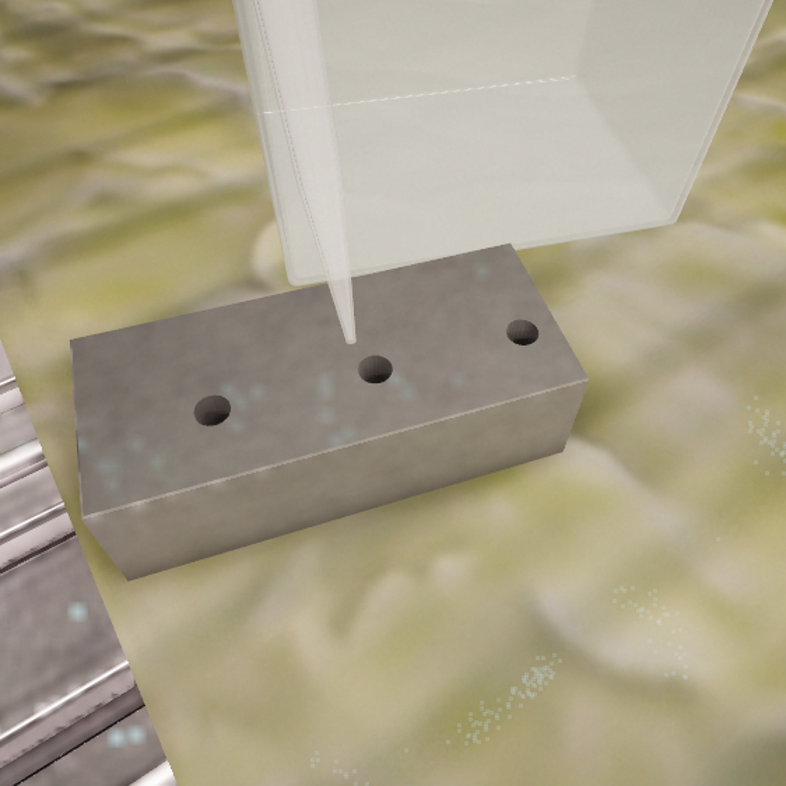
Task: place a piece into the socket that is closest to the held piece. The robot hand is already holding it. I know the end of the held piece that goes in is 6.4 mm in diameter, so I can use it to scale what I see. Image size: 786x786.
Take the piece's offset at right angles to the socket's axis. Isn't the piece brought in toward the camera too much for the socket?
No
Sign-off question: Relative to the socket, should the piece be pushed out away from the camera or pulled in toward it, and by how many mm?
In toward the camera, 7.3 mm
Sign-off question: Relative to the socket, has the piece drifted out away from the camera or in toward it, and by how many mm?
Out away from the camera, 7.3 mm
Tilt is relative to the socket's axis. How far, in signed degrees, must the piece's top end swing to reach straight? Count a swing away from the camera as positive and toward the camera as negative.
-16.1°
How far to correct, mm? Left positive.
-4.7 mm
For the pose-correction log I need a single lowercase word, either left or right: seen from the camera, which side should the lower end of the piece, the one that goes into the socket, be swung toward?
left
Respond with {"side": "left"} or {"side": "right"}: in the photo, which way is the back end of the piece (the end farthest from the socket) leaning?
{"side": "left"}
